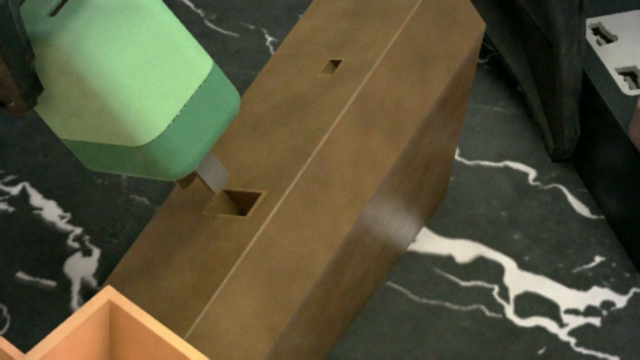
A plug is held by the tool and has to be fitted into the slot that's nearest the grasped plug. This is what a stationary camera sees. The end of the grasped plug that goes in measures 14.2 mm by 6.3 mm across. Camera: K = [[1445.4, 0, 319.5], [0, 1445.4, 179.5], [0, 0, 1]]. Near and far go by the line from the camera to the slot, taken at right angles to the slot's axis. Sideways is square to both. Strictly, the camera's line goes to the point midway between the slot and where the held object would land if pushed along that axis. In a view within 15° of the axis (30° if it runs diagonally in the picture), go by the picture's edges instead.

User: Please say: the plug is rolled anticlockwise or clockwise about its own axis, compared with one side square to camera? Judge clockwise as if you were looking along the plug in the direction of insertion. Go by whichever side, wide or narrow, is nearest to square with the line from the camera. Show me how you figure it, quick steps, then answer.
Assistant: Across its leading end, its midline runs from [199, 194] to [214, 174]
Square to the camera, that would run from [197, 192] to [217, 175]
So it's rolled about 24° anticlockwise
Answer: anticlockwise
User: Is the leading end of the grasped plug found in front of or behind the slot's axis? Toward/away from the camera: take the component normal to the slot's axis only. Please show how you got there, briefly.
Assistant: Leading end at [207, 184], slot at [233, 202]
Gap along the axis ≈ 6.3 mm
Pushed straight in, it lands at [222, 201]
Its miss has a component of 8.4 px away from the viewer
Scale that way ≈ 2.1 px/mm
Offset = 8.4 / 2.1 = 4.0 mm
Answer: behind
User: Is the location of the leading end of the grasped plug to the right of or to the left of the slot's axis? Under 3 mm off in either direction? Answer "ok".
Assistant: ok
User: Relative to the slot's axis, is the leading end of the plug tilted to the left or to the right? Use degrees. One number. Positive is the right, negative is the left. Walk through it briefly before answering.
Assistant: Leading end at [207, 184]
50 mm back along its center line: [76, 32]
If it were straight, that would be at [73, 33]
The difference has a component of 2.8 px to the right
At about 4.61 px/mm, that's 2.8 / 4.61 = 0.6 mm
Its tail end leans asin(0.6 / 50) = 1° that way, so its leading end points to the left
Answer: -1
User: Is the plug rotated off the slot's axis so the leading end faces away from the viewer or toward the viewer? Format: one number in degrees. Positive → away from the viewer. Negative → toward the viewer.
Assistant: 1
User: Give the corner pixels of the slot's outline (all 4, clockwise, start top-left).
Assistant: [222, 189], [262, 192], [245, 216], [206, 212]
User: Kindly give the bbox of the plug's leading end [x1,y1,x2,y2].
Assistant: [181, 172, 233, 196]
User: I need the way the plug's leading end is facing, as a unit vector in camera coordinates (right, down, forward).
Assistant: [0.53, 0.66, 0.53]
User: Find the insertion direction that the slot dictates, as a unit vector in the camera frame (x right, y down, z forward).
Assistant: [0.54, 0.66, 0.52]
